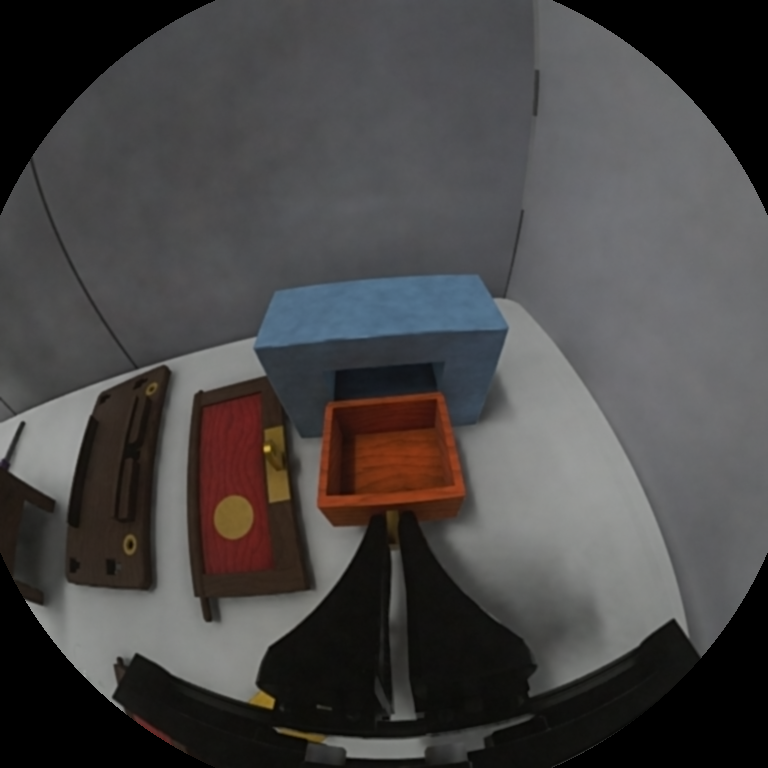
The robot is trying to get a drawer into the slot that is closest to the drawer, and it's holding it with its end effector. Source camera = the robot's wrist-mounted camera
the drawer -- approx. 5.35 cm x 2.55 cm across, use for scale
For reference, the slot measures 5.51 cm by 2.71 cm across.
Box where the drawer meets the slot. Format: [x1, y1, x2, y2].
[270, 370, 580, 680]
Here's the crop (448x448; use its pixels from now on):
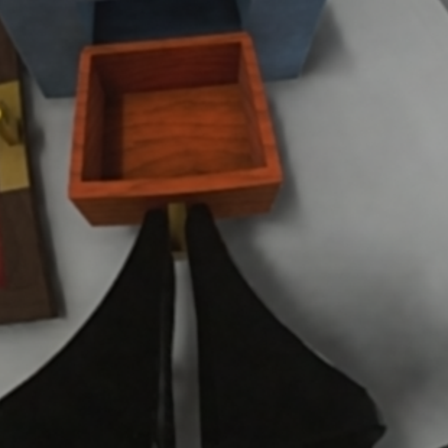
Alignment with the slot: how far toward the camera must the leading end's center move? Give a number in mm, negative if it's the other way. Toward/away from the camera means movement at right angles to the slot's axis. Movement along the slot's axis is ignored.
10.9
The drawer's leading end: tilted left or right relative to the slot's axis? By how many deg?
0°
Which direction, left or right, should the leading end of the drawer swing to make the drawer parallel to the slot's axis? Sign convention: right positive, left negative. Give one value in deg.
0
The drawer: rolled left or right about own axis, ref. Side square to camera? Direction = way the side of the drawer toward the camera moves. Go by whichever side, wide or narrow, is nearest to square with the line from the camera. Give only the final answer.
left
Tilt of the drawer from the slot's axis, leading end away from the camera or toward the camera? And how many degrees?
away, 5°
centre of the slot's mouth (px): (166, 22)
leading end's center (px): (168, 62)
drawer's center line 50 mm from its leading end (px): (177, 205)
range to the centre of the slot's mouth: 13.7 cm
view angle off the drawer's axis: 51°
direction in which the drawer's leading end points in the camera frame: [-0.05, -0.71, 0.70]
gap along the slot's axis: 8.6 mm
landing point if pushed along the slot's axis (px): (166, 42)
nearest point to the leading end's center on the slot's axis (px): (167, 43)
